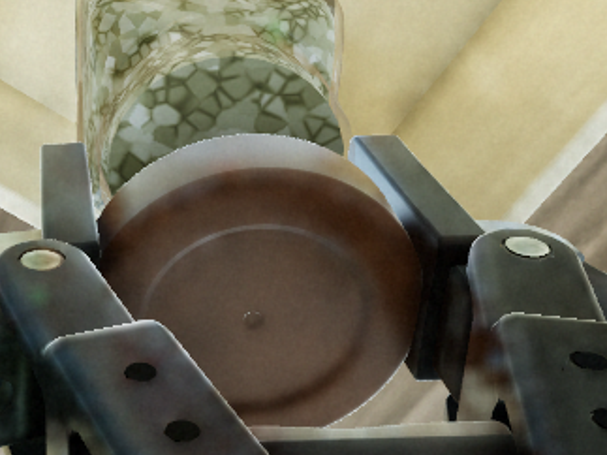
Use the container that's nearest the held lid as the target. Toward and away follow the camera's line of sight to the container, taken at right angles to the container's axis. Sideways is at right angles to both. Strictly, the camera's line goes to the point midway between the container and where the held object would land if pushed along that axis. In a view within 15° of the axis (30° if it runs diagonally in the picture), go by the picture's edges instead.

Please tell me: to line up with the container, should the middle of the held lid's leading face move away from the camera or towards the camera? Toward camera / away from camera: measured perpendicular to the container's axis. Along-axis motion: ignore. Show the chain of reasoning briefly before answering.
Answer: Leading end at [239, 274], container at [226, 171]
Gap along the axis ≈ 8.4 mm
Pushed straight on, it lands at [230, 247]
Its miss has a component of 73.0 px away from the camera
Scale that way ≈ 6.09 px/mm
Offset = 73.0 / 6.09 = 12.0 mm
Answer: towards
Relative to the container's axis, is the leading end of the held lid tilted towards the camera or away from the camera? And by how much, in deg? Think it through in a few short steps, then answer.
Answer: Leading end at [239, 274]
10 mm back along its center line: [251, 315]
If it were straight, that would be at [251, 311]
The difference has a component of 3.9 px away from the camera
At about 6.43 px/mm, that's 3.9 / 6.43 = 0.6 mm
Its rear end leans asin(0.6 / 10) = 3° that way, so its leading end points towards the camera
Answer: towards, 3°
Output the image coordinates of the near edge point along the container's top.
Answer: [185, 56]
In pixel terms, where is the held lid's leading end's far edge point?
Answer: [281, 392]
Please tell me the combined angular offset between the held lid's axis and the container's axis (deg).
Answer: 4°
